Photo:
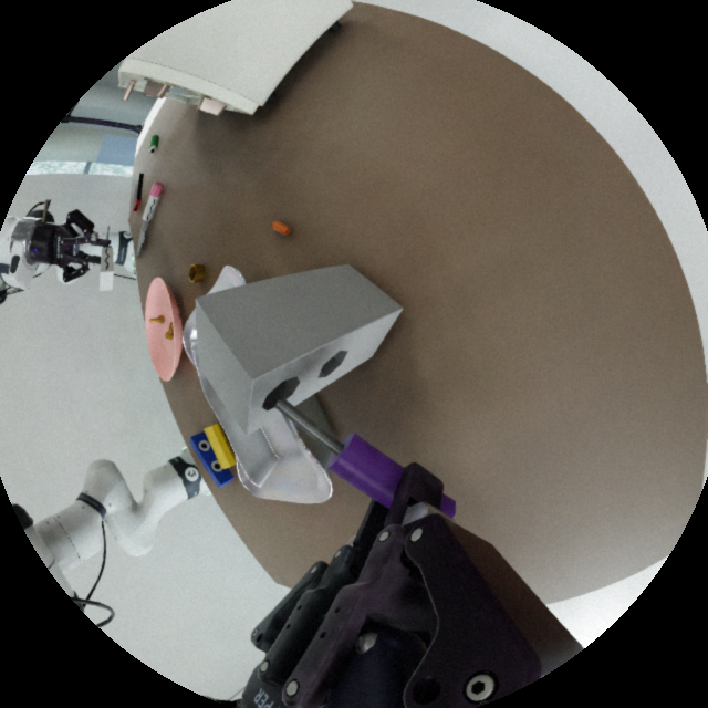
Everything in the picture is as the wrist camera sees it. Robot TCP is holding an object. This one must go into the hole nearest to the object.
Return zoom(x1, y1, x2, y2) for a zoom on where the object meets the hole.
zoom(190, 330, 430, 570)
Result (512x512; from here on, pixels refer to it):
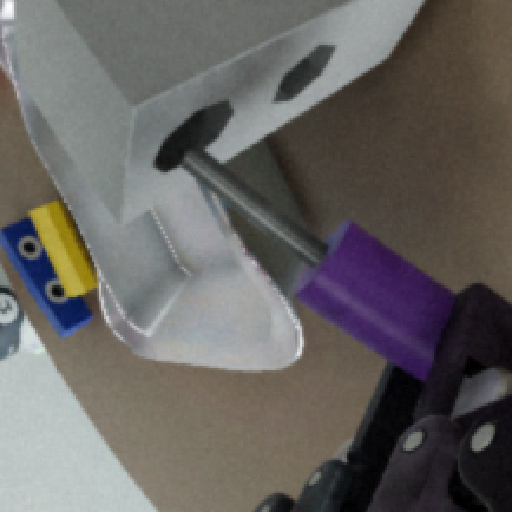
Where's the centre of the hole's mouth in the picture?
(194, 137)
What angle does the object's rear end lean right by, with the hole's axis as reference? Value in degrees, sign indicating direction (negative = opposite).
10
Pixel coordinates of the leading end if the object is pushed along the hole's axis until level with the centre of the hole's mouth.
(175, 139)
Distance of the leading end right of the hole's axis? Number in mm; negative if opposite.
-4
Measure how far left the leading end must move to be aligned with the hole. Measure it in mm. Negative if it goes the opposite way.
-4
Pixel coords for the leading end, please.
(186, 153)
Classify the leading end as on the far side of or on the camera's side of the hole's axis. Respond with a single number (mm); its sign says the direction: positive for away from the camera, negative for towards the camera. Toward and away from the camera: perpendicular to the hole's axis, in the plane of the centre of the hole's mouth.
-7
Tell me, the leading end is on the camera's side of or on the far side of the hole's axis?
Camera's side
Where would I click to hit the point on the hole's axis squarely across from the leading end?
(205, 150)
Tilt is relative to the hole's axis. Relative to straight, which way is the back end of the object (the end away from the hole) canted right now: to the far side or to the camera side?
Far side
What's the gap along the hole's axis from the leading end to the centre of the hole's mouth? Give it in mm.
4 mm
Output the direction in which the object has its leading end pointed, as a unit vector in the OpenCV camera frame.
[-0.79, -0.61, 0.04]
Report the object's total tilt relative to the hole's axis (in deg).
15 deg
